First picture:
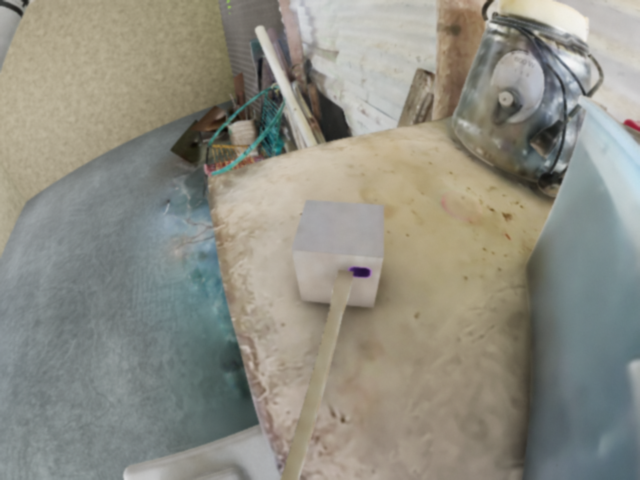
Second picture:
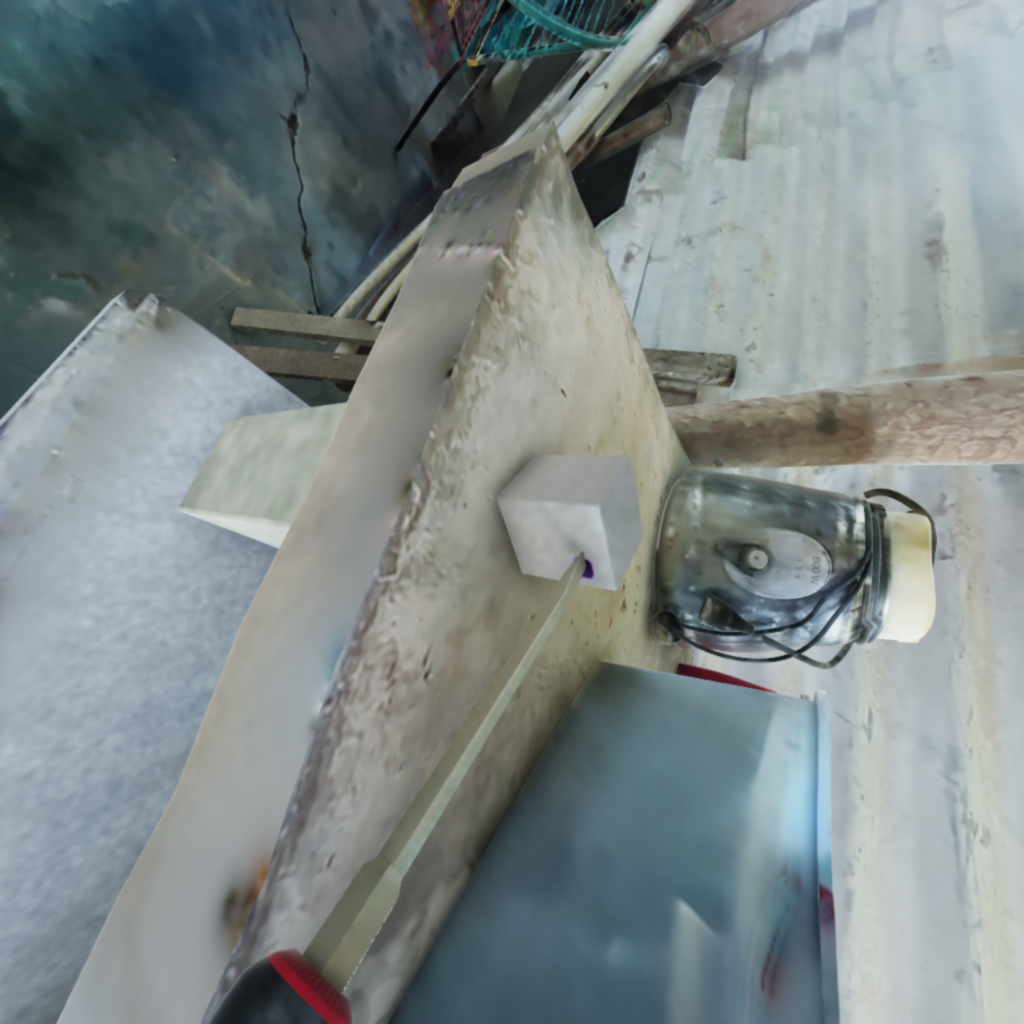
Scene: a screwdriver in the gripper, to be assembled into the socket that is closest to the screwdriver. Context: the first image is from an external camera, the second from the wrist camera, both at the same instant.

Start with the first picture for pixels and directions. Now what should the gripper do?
Swing the screwdriver's rear end 5 degrees right, pivoting on its leading end. Move the screwdriver 7 mm right and 2 mm away from the camera. Then slide it straight in.
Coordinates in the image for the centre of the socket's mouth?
(359, 272)
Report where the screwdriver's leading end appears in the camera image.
(346, 271)
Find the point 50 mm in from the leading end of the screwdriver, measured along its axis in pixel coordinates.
(323, 363)
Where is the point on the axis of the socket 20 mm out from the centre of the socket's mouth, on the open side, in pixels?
(356, 306)
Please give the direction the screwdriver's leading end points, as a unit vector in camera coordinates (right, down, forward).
[0.24, -0.69, 0.68]
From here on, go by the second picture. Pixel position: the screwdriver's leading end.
(584, 559)
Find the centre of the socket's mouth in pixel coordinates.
(583, 568)
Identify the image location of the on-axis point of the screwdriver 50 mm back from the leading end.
(530, 645)
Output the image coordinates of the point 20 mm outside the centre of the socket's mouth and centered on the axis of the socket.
(564, 600)
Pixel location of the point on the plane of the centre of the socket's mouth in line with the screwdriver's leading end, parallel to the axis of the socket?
(585, 556)
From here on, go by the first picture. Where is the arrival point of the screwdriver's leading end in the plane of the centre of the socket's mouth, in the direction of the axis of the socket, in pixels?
(346, 268)
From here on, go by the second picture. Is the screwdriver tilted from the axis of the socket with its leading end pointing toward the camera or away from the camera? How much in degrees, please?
Away, 5 degrees
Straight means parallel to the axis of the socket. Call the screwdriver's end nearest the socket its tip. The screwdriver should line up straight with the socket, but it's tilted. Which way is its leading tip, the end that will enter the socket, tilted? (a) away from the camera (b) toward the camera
a
